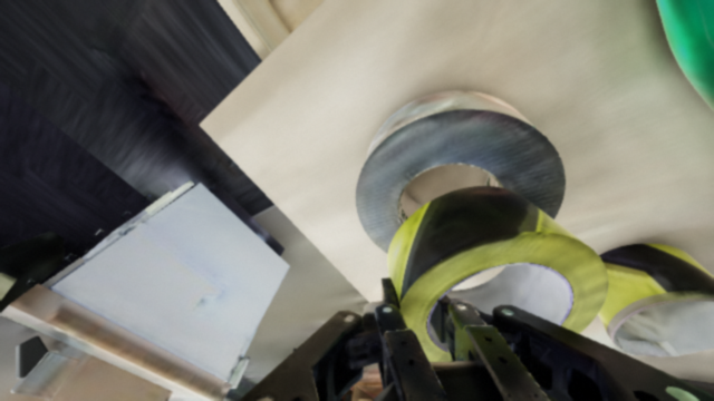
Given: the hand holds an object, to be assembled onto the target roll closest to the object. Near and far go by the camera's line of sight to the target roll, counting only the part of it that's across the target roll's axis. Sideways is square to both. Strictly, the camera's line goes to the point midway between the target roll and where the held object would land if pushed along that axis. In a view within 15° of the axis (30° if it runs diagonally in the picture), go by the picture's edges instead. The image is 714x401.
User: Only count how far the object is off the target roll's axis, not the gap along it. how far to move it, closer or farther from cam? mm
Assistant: closer, 32.3 mm
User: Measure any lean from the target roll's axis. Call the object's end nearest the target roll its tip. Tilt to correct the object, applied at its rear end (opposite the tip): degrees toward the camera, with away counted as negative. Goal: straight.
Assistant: -4°
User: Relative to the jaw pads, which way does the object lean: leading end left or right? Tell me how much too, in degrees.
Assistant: 0°
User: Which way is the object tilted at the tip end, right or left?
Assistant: Left
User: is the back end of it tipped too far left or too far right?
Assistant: right
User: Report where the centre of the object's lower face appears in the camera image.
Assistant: (463, 254)
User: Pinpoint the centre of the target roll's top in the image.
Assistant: (447, 209)
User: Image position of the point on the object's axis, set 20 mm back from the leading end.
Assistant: (475, 275)
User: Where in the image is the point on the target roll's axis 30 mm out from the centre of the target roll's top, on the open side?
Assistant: (452, 238)
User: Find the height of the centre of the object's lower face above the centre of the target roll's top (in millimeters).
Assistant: 15.2
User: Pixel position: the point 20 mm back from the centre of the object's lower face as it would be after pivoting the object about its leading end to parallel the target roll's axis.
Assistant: (468, 277)
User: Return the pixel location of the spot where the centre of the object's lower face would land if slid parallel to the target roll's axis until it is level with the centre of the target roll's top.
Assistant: (460, 240)
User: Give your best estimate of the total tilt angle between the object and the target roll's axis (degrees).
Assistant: 14
